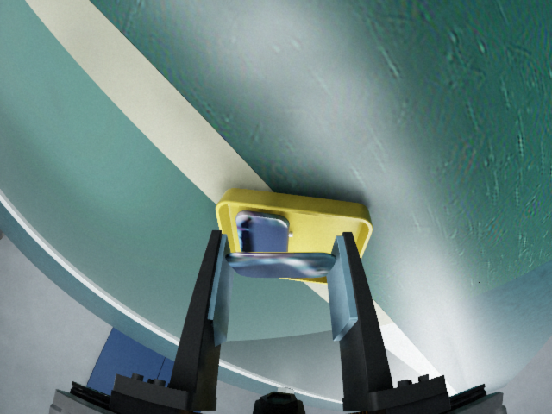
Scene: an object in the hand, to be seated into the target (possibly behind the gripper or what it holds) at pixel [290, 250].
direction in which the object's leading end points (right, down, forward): [0.03, -0.87, 0.49]
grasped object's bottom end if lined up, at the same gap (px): (280, 298)
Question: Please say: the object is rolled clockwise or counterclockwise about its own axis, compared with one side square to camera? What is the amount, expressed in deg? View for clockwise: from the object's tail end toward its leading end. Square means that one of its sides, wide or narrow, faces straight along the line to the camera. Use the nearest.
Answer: counterclockwise, 4°
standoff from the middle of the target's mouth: 35.3 mm
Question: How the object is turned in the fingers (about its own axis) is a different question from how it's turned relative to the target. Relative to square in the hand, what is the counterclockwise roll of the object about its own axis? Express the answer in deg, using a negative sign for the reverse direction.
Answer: 5
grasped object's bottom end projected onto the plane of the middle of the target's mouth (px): (292, 212)
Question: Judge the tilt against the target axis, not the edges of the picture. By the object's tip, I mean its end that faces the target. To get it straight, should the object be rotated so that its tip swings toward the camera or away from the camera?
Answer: Away from the camera
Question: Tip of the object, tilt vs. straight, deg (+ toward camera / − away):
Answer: 19°
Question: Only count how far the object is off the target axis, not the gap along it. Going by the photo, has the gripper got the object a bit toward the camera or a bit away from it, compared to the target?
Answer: A bit toward the camera, 32.5 mm.
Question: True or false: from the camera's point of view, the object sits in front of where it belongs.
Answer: True
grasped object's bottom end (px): (281, 264)
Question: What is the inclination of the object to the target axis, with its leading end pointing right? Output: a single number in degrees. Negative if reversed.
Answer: -10
